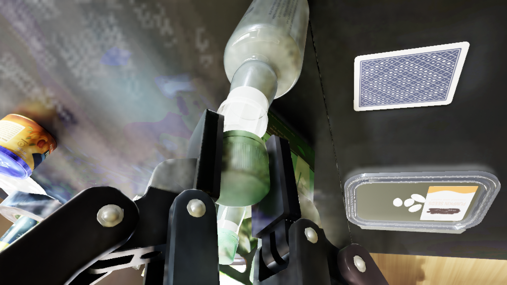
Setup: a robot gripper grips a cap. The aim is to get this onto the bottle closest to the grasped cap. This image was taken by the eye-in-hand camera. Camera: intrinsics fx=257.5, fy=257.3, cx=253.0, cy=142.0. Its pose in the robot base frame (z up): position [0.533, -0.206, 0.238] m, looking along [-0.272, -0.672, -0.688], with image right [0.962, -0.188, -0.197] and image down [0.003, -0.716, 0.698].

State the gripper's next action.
Tilt the cap's back end 13° to the left and 4° away from the viewer, pivoting on its leading end. Move the cap 2.4 mm to the left. Then push it straight on.
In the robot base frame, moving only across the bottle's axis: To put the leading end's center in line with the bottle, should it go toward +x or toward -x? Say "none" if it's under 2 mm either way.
none
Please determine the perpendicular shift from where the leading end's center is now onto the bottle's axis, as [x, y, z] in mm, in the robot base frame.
[-1.6, 2.3, 0.0]
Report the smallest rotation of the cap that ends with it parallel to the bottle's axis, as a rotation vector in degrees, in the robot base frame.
[-2, -13, 0]
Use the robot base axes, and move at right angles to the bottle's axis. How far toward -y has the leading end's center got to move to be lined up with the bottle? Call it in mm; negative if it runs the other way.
-2.3
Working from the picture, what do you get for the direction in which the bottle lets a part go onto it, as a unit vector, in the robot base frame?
[0.00, 0.00, -1.00]
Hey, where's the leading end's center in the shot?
(237, 151)
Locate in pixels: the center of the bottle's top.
(235, 139)
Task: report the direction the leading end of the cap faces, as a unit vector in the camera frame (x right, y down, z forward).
[-0.03, -0.71, 0.70]
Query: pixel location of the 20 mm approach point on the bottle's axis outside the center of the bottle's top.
(222, 175)
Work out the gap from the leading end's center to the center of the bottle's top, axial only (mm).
5.1 mm
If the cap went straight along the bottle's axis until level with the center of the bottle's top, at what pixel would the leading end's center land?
(240, 142)
